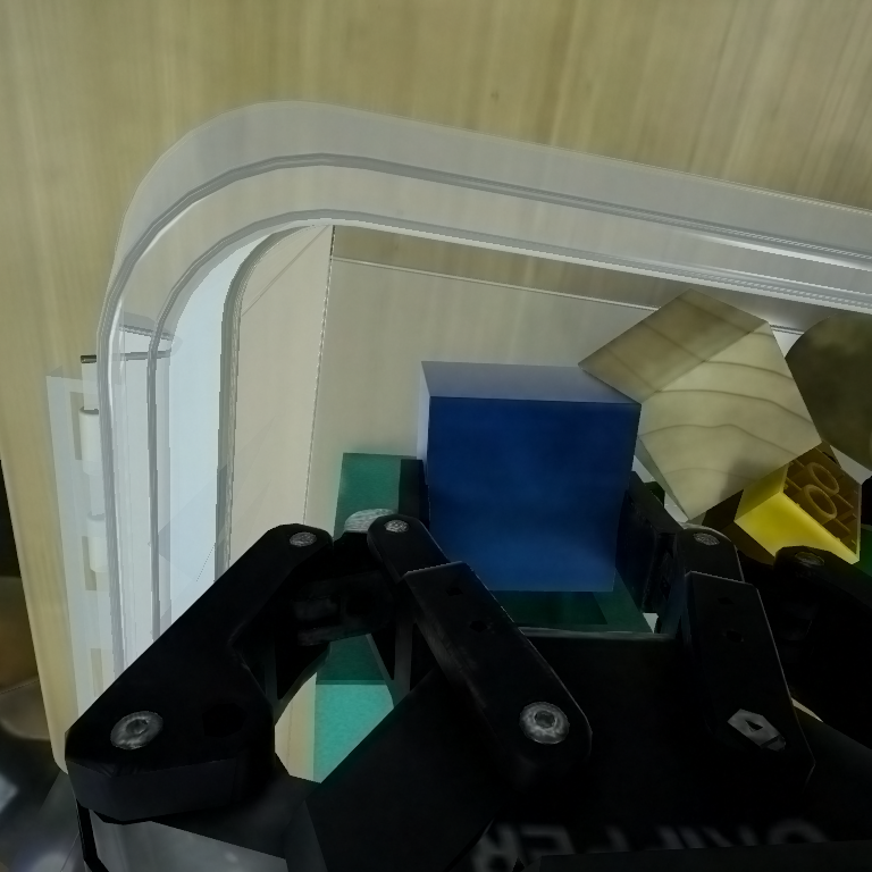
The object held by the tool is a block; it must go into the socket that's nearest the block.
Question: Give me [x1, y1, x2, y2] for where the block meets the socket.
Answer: [310, 330, 720, 740]
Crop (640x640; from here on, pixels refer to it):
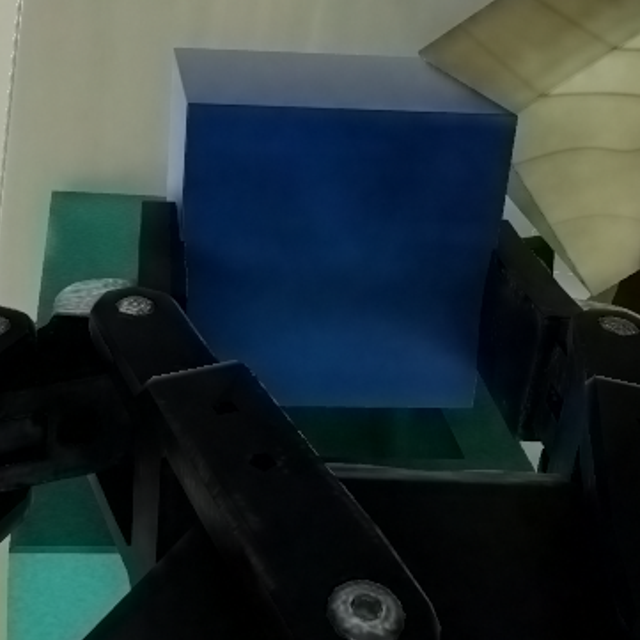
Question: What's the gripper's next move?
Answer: Tilt the block's back end 4° right and 7° to the near side, pivoting on its leading end. Then slide it straight in.
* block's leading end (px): (299, 337)
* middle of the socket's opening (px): (292, 363)
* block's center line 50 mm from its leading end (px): (322, 87)
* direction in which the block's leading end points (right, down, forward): [-0.05, 0.96, 0.29]
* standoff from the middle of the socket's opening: 6.6 mm
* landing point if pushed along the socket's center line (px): (294, 365)
